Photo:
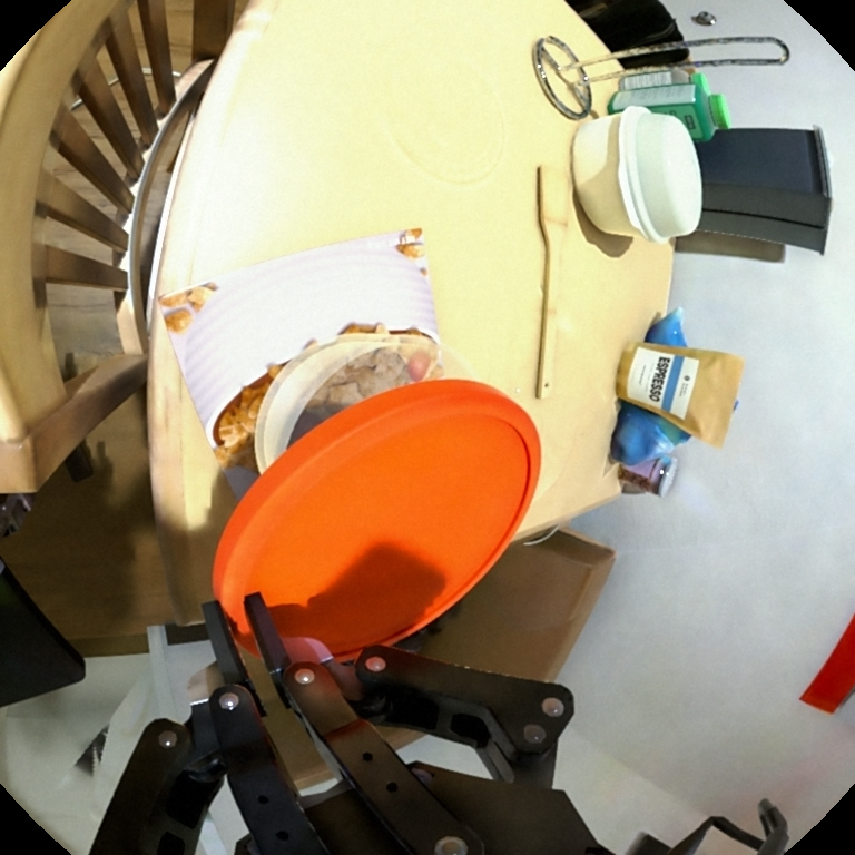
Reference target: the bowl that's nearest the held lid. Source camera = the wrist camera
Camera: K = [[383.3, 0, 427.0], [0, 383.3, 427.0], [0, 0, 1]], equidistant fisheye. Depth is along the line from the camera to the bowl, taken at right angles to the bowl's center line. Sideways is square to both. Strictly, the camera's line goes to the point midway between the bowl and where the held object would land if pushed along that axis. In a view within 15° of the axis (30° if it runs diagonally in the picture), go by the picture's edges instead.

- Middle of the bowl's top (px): [400, 466]
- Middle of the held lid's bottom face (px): [398, 548]
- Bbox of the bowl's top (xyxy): [273, 335, 491, 574]
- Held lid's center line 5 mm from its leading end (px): [404, 556]
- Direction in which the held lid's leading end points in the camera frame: [-0.58, -0.50, 0.65]
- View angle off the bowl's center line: 42°
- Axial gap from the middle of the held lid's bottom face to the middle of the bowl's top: 54.3 mm
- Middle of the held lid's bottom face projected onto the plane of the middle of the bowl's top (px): [342, 495]

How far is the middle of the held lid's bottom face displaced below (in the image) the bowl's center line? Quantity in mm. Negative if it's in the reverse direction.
33.0

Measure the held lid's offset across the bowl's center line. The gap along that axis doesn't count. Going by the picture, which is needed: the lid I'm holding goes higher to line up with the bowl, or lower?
higher

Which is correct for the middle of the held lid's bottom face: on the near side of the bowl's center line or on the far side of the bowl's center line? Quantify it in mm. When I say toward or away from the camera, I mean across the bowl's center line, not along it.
Near side, 19.7 mm

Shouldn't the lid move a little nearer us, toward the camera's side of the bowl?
No

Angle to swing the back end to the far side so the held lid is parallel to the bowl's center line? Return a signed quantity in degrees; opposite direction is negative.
-9

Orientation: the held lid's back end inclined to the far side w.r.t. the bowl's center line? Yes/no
Yes

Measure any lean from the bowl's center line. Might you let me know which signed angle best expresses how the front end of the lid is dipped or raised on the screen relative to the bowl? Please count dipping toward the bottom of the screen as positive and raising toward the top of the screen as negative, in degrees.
-9°

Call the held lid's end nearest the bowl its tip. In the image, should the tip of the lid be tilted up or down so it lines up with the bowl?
down
